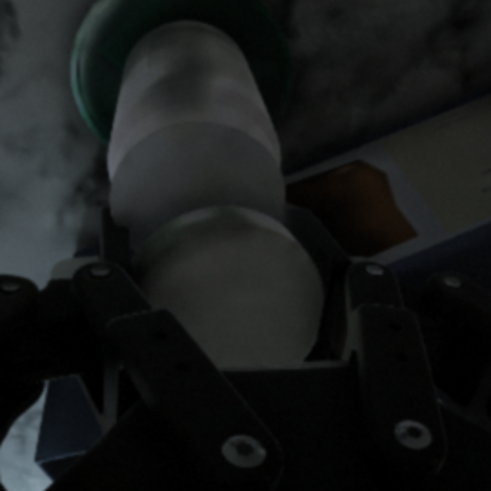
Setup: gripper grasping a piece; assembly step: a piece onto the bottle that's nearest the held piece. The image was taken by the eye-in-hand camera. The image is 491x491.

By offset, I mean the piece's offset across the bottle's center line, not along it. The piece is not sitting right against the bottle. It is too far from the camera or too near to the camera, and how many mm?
Too far from the camera, by 23.8 mm.
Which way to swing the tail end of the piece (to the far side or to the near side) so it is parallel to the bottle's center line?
Far side
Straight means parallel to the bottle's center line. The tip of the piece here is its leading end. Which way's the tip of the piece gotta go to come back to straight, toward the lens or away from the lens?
Toward
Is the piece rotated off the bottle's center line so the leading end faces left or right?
Left
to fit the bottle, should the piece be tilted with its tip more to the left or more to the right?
right
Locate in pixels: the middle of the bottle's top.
[198, 203]
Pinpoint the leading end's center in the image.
[217, 296]
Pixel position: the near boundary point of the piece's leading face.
[206, 206]
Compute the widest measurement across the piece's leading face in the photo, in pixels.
191 px
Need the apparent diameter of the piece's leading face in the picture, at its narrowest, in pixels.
165 px
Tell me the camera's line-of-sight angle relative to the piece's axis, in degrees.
30.1°
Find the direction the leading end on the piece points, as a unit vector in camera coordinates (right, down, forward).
[-0.03, -0.35, 0.93]
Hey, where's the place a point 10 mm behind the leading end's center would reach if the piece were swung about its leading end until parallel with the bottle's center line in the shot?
[220, 323]
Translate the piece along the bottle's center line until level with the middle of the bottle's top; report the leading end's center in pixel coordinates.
[215, 277]
